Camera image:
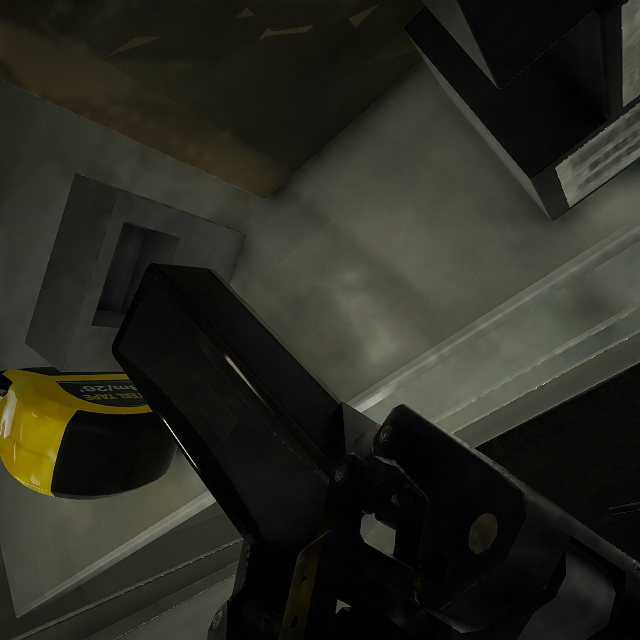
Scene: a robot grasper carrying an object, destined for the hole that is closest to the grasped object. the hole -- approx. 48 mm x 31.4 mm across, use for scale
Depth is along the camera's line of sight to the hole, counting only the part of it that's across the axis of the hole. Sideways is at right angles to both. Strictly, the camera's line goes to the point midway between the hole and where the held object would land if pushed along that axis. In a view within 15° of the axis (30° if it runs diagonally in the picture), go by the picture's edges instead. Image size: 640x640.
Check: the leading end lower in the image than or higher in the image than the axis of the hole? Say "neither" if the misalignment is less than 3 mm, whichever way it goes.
Lower
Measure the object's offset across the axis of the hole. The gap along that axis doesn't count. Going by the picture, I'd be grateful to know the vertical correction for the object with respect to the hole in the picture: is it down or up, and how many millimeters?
Up, 5.4 mm
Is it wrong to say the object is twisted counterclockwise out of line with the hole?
No
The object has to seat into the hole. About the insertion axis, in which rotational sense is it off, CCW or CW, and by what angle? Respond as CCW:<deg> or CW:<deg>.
CCW:6.2
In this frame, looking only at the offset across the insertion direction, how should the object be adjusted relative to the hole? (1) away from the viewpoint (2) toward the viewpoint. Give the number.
1
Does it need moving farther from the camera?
Yes.
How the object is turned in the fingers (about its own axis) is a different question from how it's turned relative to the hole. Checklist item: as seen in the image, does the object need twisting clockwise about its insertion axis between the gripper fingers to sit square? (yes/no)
Yes
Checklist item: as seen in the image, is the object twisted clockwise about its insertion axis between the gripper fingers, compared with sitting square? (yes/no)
No
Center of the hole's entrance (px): (137, 279)
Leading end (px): (160, 306)
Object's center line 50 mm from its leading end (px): (225, 385)
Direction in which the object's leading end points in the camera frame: [-0.65, -0.61, 0.45]
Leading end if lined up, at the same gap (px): (168, 297)
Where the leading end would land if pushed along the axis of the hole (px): (128, 288)
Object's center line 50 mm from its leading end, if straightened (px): (241, 353)
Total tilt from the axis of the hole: 16.5°
